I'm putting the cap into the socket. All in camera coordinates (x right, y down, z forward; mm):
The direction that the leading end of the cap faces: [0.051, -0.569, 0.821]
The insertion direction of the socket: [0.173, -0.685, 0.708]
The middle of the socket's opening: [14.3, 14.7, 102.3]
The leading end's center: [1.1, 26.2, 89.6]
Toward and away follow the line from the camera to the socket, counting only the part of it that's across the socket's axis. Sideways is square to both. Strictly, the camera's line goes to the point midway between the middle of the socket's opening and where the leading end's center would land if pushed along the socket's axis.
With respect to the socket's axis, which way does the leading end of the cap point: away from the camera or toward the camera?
away
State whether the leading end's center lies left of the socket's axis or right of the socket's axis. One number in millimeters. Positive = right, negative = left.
-10.1
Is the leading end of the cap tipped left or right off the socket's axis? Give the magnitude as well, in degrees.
left, 7°
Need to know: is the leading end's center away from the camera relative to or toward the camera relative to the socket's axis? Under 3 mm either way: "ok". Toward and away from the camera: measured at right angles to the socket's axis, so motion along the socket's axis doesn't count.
ok
